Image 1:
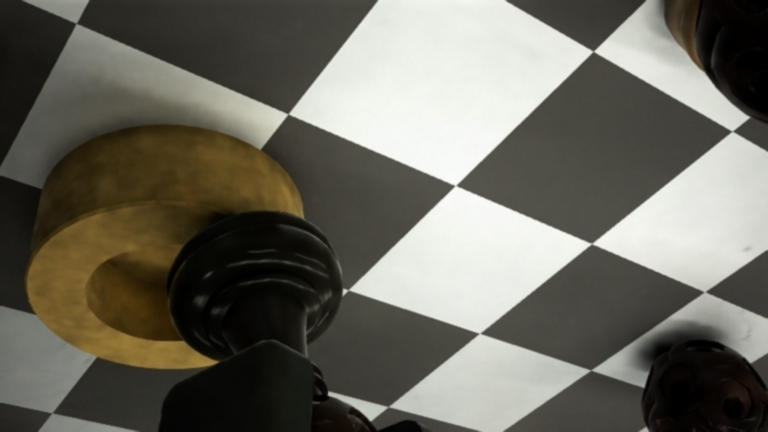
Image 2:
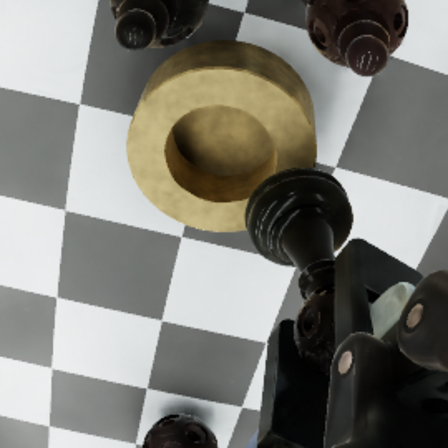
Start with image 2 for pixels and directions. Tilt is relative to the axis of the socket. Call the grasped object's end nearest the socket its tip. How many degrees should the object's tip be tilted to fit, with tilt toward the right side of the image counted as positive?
14°
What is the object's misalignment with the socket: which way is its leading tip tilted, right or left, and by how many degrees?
Left, 14 degrees
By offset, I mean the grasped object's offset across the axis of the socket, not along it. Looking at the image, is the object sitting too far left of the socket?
No
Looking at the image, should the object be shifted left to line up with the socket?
Yes
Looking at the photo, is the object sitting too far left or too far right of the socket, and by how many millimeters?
Too far right, 21 mm
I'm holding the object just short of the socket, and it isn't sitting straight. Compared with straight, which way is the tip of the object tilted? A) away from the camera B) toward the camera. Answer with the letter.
B
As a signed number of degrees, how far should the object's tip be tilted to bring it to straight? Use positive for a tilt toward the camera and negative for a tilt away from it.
-4°
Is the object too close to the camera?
No.
